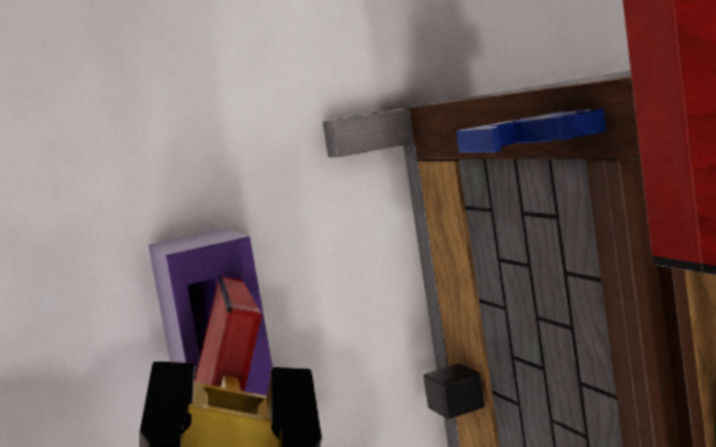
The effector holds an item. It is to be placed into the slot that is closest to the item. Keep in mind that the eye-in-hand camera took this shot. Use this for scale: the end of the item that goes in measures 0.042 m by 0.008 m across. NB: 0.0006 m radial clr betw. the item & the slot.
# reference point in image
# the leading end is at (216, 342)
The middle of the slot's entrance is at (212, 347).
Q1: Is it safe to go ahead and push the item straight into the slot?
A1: No. Tilt the item's tail end 13 deg right and 2 deg down in the image, pivoting on its leading end. Turn it 24 deg counterclockwise, as seen from its tail end. Shift the item 2.3 mm down in the image. Then push it straight in.
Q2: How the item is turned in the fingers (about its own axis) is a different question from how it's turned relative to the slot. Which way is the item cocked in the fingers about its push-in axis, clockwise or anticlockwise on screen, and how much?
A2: clockwise, 8°
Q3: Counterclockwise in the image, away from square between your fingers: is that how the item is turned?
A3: No
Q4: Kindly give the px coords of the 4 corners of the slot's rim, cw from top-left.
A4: (187, 285), (214, 278), (238, 407), (211, 415)
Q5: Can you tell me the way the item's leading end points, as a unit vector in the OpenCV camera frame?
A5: [-0.13, 0.03, 0.99]
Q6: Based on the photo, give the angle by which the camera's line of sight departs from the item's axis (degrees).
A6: 11 deg
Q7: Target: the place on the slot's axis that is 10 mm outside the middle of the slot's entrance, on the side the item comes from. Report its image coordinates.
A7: (221, 354)
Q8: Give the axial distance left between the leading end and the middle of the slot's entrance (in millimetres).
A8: 3.4 mm
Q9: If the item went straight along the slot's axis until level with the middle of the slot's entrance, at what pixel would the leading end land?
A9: (213, 339)
